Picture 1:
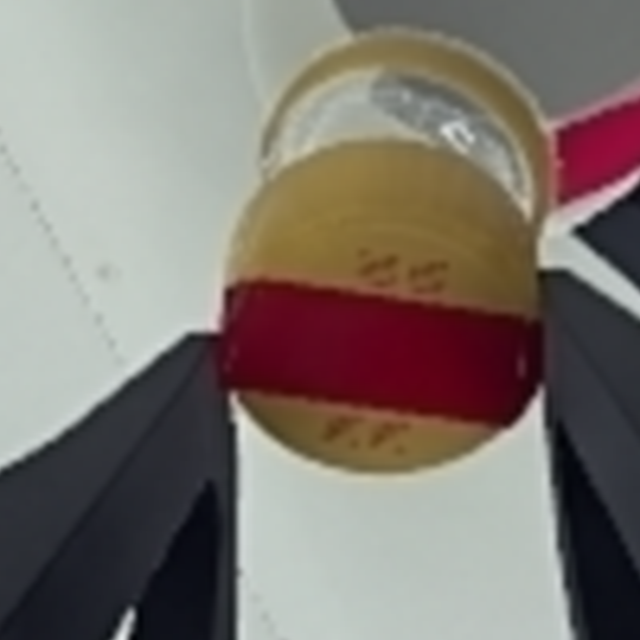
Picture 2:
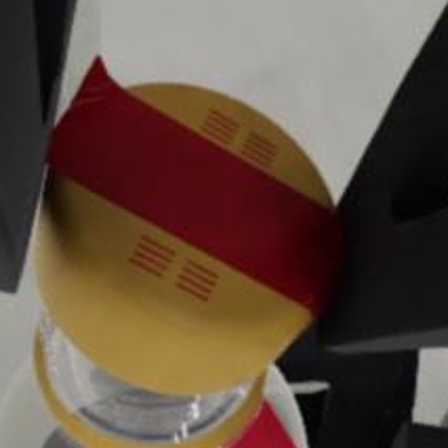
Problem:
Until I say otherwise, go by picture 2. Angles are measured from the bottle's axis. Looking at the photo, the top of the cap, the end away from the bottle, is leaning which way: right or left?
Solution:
right
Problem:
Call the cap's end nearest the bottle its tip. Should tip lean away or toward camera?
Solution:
toward
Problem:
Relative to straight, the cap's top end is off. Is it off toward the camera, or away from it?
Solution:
toward
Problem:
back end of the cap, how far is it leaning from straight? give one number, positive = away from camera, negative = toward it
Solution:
-2°
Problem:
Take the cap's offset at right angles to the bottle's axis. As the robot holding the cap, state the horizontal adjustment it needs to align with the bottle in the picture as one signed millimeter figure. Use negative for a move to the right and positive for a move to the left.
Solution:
+2.2 mm
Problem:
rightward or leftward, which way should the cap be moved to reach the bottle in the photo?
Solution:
leftward
